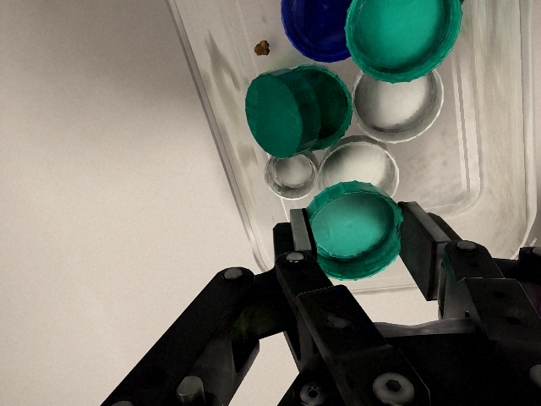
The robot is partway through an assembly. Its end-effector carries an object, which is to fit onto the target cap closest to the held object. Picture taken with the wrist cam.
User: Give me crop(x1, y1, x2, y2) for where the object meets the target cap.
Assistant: crop(230, 80, 450, 300)
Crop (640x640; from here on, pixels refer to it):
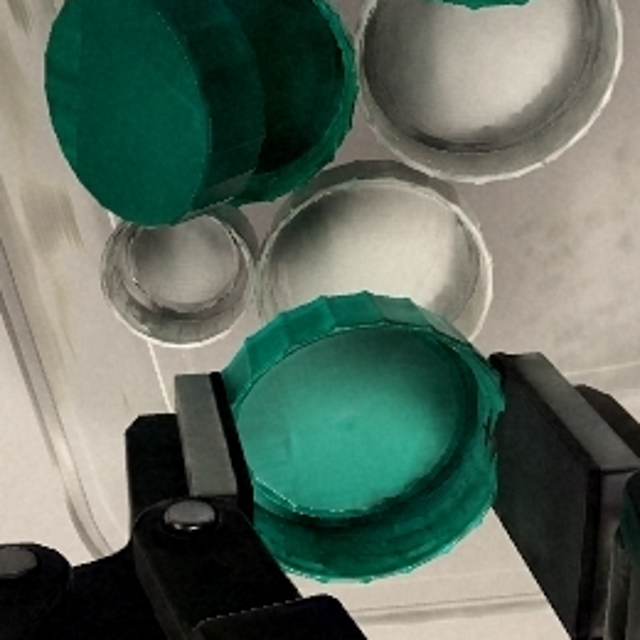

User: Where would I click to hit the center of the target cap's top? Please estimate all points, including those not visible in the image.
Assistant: (371, 289)

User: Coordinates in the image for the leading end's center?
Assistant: (346, 415)

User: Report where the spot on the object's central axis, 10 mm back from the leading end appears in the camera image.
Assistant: (360, 452)

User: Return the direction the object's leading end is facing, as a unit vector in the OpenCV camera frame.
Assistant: [-0.02, -0.45, 0.89]

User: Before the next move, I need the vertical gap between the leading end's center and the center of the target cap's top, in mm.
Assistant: 39.7

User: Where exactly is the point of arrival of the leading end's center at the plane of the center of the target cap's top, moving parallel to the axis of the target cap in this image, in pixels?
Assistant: (349, 300)

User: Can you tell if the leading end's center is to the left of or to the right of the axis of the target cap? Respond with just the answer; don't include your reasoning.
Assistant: Left

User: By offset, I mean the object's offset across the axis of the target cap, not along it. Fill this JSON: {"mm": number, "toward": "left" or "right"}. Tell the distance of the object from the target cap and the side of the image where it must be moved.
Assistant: {"mm": 3.7, "toward": "right"}

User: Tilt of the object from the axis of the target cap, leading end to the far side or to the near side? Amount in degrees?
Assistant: 0°

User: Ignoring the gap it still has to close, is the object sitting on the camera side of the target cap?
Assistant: No
